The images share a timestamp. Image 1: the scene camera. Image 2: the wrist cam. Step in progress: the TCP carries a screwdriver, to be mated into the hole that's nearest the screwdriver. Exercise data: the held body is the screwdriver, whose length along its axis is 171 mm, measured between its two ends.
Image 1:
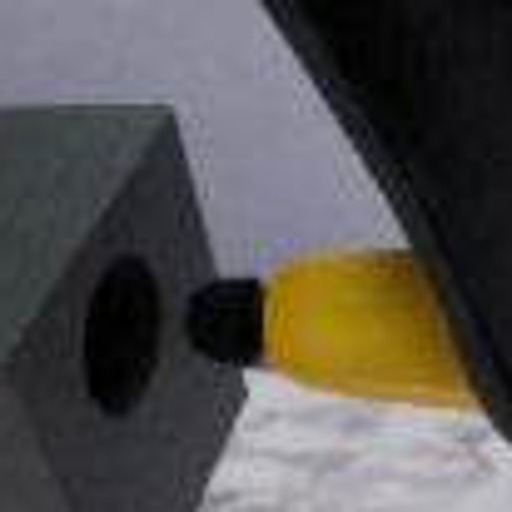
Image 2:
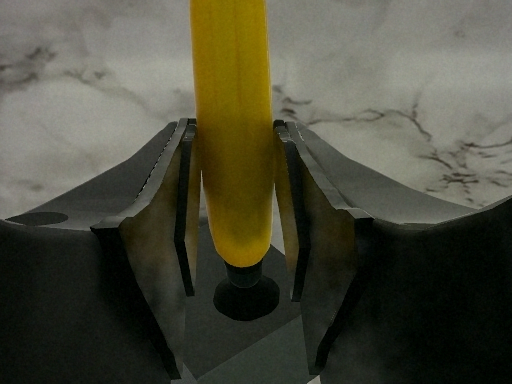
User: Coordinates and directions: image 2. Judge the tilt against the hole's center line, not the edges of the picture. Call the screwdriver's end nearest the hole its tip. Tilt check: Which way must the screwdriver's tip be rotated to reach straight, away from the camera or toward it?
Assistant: The tip must be rotated 5° toward the camera.
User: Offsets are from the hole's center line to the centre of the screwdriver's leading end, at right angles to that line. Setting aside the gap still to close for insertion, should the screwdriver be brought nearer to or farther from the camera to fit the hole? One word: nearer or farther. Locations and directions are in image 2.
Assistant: farther
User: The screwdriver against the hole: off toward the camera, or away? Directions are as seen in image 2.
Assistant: toward the camera
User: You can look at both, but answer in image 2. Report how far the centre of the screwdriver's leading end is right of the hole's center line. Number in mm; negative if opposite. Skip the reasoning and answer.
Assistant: 0
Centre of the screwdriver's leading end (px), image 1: (194, 321)
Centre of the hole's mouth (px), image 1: (125, 336)
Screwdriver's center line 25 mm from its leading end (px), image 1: (371, 325)
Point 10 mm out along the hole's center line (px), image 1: (189, 343)
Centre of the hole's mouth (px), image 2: (246, 295)
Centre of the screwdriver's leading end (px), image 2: (244, 278)
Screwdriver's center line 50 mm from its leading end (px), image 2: (237, 152)
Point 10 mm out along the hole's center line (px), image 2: (245, 273)
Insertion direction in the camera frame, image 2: [0.04, 0.84, 0.54]
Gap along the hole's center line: 11 mm
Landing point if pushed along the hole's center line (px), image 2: (246, 301)
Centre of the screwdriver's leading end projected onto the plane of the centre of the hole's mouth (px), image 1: (125, 314)
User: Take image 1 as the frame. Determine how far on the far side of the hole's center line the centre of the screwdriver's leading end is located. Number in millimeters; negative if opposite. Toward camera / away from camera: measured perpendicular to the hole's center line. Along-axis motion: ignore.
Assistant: -1
